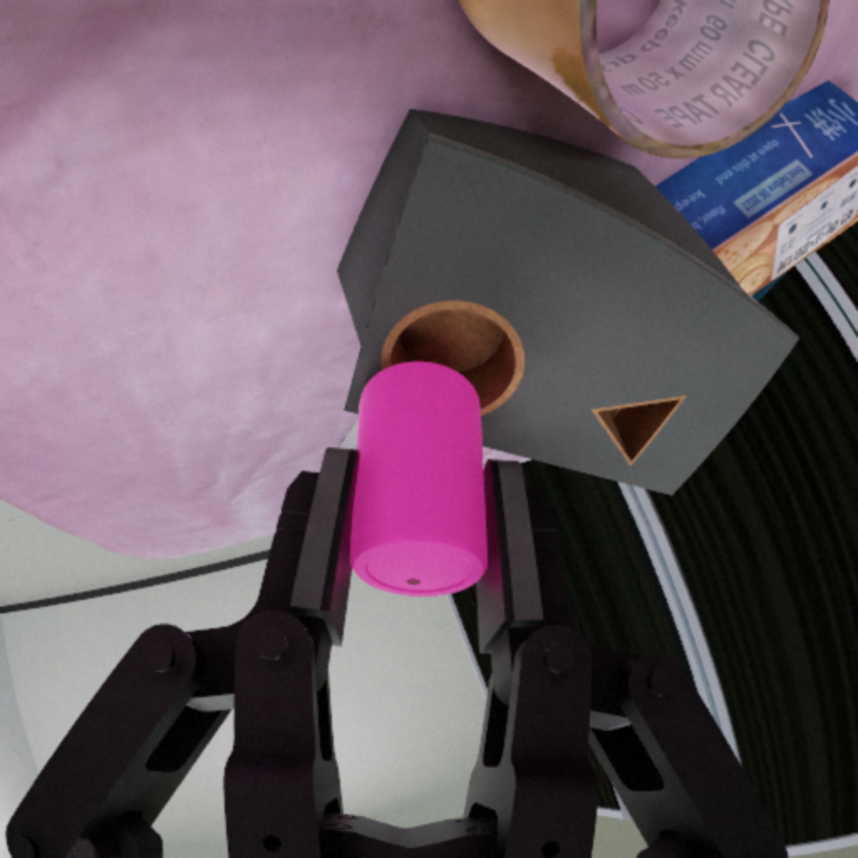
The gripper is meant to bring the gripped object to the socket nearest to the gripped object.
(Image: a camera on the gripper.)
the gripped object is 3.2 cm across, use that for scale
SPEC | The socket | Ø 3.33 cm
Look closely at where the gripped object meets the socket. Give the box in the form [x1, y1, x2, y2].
[190, 160, 630, 600]
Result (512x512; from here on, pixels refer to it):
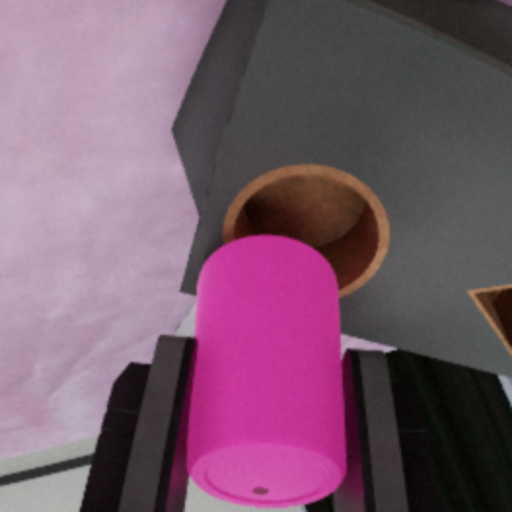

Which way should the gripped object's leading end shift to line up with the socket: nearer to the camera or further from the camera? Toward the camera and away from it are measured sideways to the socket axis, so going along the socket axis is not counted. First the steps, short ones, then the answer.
Leading end at [267, 290], socket at [306, 240]
Gap along the axis ≈ 6.0 mm
Pushed straight in, it lands at [268, 274]
Its miss has a component of 34.8 px further from the camera
Scale that way ≈ 3.54 px/mm
Offset = 34.8 / 3.54 = 9.8 mm
Final answer: nearer

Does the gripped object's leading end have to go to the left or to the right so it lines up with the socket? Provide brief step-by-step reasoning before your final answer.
Leading end at [267, 290], socket at [306, 240]
Gap along the axis ≈ 6.0 mm
Pushed straight in, it lands at [268, 274]
Its miss has a component of 37.8 px to the left
Scale that way ≈ 4.31 px/mm
Offset = 37.8 / 4.31 = 8.8 mm
Final answer: right

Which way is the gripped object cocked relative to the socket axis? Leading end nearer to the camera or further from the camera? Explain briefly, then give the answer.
Leading end at [267, 290]
30 mm back along its center line: [263, 398]
If it were straight, that would be at [262, 391]
The difference has a component of 8.2 px further from the camera
At about 3.42 px/mm, that's 8.2 / 3.42 = 2.4 mm
Its back end leans asin(2.4 / 30) = 5° that way, so its leading end points nearer to the camera
Final answer: nearer
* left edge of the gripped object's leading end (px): [198, 290]
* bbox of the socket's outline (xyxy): [233, 175, 379, 296]
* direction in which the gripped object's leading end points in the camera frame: [0.01, -0.71, 0.70]
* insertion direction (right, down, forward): [0.02, -0.65, 0.76]
